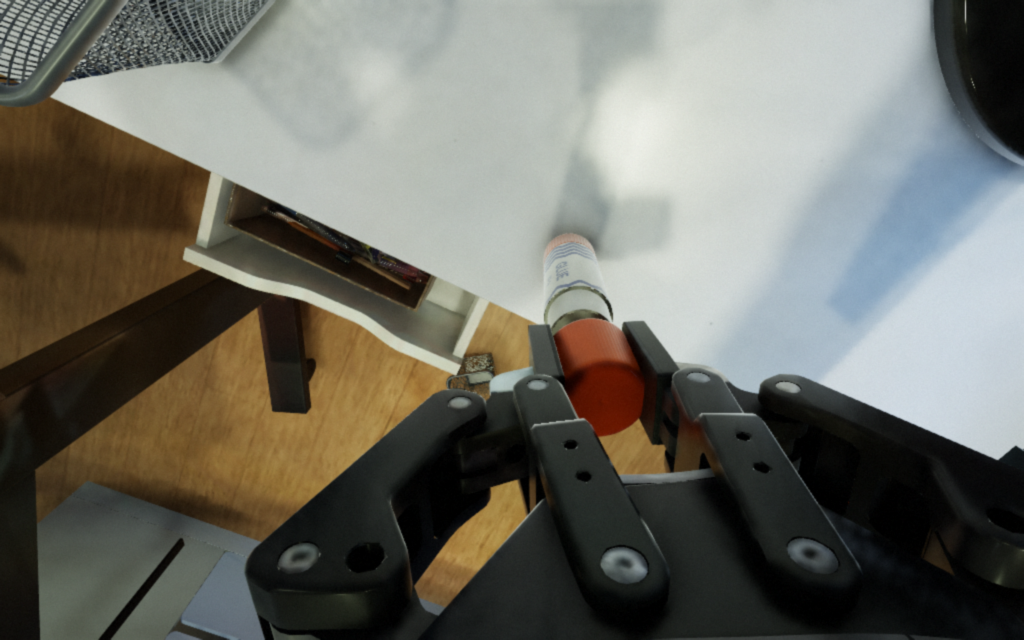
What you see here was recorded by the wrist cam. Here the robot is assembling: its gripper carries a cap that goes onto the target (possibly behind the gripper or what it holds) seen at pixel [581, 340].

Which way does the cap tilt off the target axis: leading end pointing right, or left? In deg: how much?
5° left
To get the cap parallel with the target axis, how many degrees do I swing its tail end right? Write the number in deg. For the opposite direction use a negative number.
-5
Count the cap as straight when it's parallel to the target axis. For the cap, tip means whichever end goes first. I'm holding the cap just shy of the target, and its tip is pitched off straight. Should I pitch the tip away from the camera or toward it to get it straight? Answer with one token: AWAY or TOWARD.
AWAY
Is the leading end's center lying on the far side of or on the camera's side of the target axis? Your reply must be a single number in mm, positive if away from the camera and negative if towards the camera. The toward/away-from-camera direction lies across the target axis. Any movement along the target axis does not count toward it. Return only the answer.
-2.8
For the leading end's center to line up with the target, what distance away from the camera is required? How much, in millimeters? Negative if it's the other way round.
2.8
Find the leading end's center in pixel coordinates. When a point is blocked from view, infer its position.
[587, 355]
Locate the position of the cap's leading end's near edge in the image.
[581, 318]
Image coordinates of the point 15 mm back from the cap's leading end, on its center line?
[596, 382]
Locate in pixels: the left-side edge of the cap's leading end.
[545, 363]
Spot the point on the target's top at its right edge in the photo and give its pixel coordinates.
[615, 334]
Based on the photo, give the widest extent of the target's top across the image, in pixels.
68
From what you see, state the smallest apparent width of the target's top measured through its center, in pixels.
60
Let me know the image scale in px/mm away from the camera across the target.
2.6
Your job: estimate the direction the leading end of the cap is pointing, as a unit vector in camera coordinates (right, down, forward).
[-0.05, -0.48, 0.87]
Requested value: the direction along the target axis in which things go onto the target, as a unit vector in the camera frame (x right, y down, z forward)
[0.05, -0.40, 0.91]
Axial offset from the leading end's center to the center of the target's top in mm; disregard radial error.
17.0 mm
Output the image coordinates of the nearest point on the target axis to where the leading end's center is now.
[585, 363]
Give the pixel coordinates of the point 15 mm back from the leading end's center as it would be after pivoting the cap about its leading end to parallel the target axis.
[591, 378]
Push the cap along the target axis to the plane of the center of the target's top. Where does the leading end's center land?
[583, 332]
